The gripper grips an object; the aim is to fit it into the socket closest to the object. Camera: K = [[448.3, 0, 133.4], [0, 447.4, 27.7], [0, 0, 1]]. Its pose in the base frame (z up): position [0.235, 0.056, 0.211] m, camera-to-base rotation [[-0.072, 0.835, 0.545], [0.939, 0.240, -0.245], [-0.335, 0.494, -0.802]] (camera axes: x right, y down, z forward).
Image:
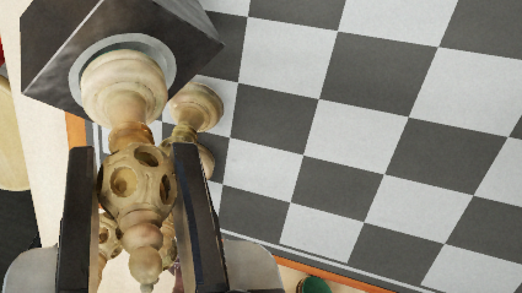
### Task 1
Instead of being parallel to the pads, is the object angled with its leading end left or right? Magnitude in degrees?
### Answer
1° left
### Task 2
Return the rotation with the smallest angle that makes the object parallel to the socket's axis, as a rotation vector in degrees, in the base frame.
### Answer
[-8, 3, -2]
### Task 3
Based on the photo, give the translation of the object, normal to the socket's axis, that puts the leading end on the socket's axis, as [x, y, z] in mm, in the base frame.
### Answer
[3.9, 1.4, -1.1]
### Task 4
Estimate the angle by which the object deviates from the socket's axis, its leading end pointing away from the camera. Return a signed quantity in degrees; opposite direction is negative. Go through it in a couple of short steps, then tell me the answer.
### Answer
If it were straight, the object would be seen about 44° from end-on
It's seen about 39° from end-on
Its tail end leans 44 - 39 = 5° towards the camera, so its leading end points away from the camera
Answer: 5
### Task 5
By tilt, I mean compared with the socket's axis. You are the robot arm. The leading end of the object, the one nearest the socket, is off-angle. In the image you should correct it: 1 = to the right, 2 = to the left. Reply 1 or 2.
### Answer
2
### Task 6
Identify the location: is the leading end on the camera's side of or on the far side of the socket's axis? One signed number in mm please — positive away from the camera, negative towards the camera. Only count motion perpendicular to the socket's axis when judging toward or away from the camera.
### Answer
-4.3
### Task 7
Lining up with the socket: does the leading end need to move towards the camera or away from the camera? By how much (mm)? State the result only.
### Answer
4.3 mm away
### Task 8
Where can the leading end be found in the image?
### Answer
[122, 81]
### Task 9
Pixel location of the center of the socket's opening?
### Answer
[123, 77]
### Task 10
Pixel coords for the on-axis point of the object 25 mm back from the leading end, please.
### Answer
[128, 133]
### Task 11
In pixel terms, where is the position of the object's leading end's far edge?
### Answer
[131, 111]
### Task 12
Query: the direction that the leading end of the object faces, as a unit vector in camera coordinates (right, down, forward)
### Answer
[-0.09, -0.53, 0.84]
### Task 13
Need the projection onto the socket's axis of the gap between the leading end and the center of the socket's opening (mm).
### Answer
6.2
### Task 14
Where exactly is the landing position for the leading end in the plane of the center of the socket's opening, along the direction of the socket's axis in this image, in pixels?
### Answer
[119, 69]
